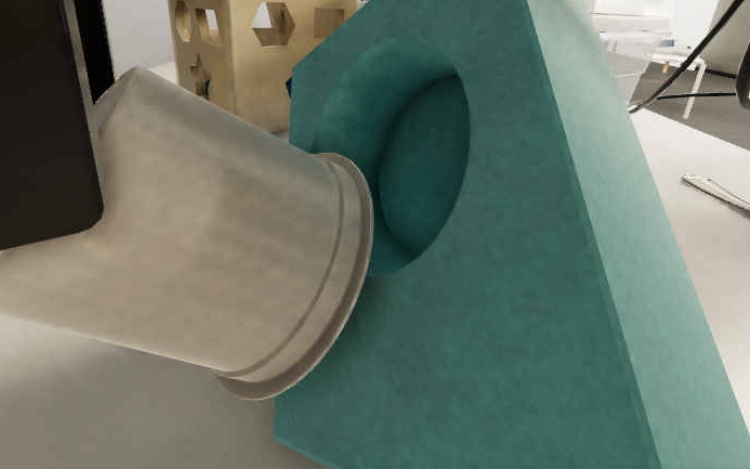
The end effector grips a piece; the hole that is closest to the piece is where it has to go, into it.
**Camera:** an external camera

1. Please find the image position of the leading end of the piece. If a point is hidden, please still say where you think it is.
(284, 255)
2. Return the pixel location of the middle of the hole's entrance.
(371, 148)
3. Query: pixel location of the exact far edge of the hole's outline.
(310, 152)
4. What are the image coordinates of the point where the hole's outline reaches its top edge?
(384, 40)
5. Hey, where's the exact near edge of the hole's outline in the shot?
(469, 141)
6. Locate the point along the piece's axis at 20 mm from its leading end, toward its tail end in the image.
(202, 223)
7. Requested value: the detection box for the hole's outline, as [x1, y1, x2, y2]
[308, 36, 469, 276]
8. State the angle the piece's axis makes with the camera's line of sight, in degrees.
55
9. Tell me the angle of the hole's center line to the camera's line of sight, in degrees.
52
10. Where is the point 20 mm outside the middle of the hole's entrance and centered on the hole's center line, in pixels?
(292, 128)
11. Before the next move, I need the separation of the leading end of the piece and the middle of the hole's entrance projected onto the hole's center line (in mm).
11
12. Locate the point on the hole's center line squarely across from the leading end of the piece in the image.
(332, 138)
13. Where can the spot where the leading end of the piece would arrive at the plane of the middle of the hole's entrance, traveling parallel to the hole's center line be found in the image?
(325, 255)
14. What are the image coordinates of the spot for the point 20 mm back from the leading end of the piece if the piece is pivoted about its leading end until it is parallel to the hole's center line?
(186, 255)
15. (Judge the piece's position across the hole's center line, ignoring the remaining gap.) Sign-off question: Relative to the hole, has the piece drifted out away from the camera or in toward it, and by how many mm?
Out away from the camera, 12 mm
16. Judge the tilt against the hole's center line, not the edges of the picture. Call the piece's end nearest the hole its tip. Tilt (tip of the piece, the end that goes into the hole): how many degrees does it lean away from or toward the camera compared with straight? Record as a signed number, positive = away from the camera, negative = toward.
5°
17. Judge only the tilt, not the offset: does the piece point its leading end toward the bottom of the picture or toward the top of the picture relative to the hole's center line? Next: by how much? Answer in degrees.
18° down
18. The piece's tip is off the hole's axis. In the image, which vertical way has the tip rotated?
Down
